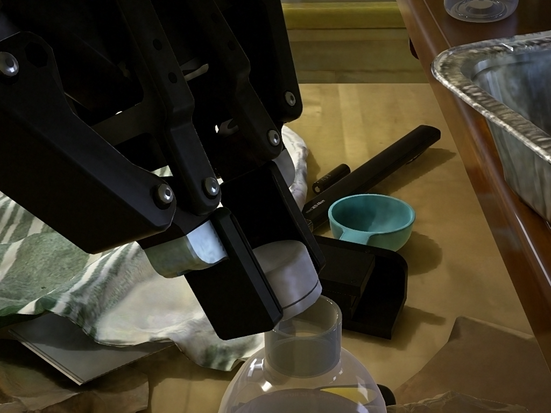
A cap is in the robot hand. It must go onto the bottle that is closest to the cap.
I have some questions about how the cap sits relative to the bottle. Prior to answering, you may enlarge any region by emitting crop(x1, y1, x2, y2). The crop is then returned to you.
crop(180, 203, 390, 413)
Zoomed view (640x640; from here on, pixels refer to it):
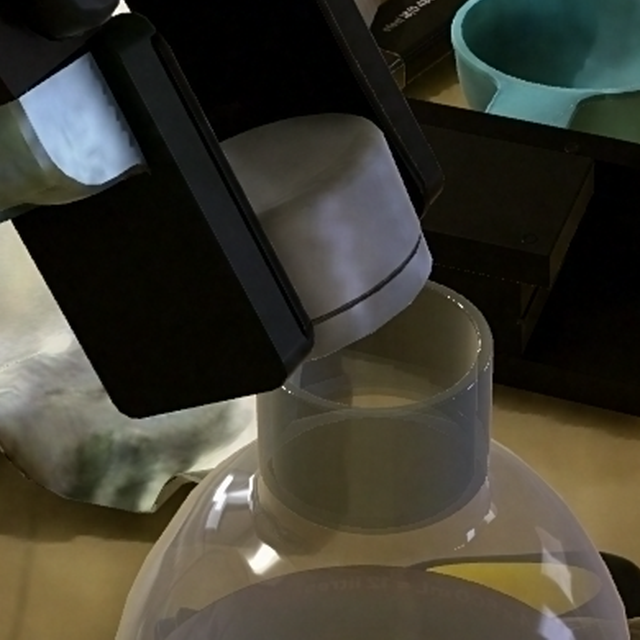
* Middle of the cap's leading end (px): (308, 304)
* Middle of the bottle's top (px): (374, 339)
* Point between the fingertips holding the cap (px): (289, 304)
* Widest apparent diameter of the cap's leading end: 262 px
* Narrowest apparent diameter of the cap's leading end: 105 px
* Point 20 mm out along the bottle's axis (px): (375, 182)
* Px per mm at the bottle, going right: 9.3
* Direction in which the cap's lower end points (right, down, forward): [0.34, 0.90, 0.28]
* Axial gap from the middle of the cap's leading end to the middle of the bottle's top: 14.6 mm
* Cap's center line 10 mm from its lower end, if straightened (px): (307, 220)
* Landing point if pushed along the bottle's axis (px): (310, 420)
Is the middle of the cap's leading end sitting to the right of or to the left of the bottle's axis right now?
Left
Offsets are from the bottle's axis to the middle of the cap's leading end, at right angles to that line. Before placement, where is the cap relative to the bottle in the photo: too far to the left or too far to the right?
It's too far to the left.
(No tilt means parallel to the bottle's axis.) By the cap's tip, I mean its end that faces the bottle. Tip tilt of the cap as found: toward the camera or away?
As found, the tip is tilted 11° toward the camera.
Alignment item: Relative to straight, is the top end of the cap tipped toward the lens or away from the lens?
The top end is tipped 11° away from the lens.
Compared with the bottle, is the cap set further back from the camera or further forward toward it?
Further forward
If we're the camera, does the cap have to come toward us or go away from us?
away from us
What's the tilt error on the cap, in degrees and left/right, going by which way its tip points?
20° right
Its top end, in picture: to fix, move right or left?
right
